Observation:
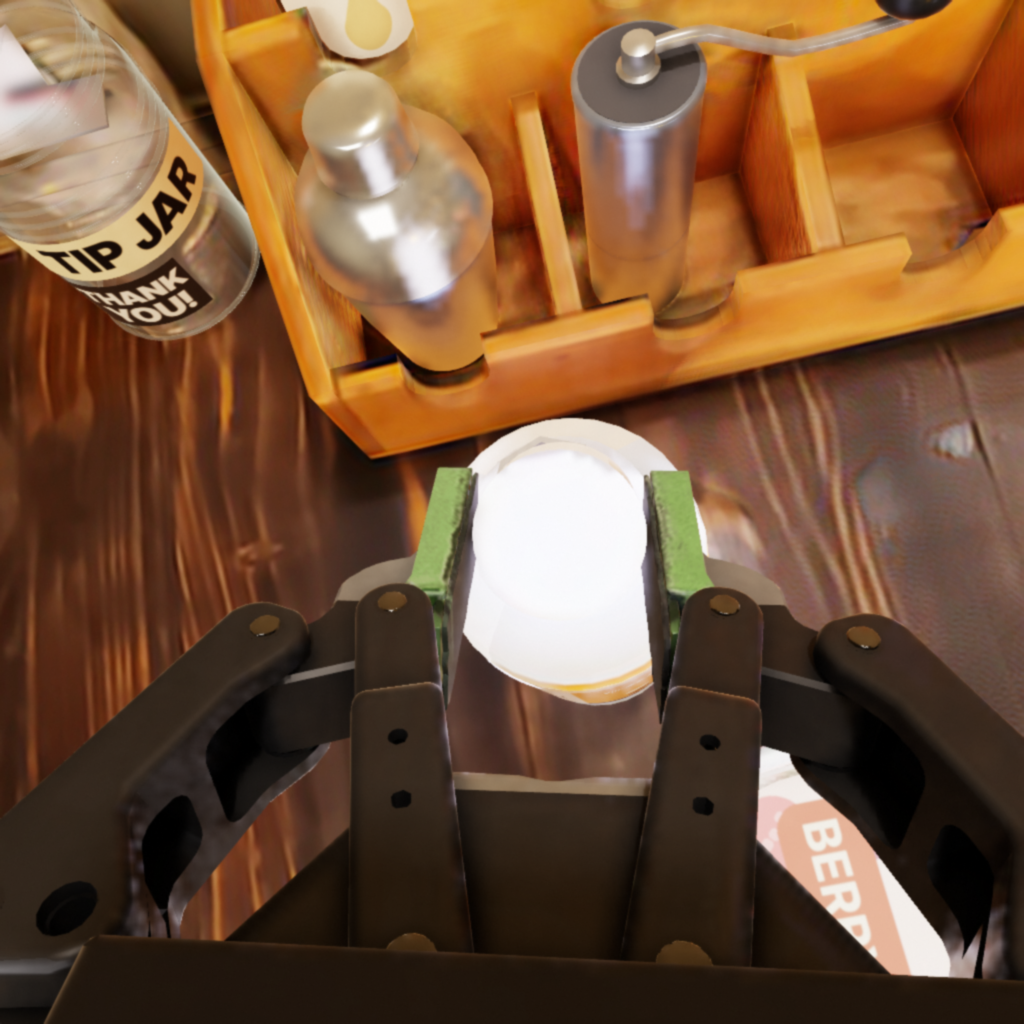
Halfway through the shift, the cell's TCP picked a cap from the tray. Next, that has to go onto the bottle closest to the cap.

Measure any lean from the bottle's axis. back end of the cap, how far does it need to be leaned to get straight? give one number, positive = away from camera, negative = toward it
+24°
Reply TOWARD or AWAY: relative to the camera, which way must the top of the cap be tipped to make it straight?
AWAY
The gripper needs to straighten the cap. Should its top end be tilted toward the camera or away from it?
away
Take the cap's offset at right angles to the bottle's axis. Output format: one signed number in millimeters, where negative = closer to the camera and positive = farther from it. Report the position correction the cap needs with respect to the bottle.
8.8
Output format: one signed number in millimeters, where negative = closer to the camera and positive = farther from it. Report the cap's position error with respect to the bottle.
-8.8
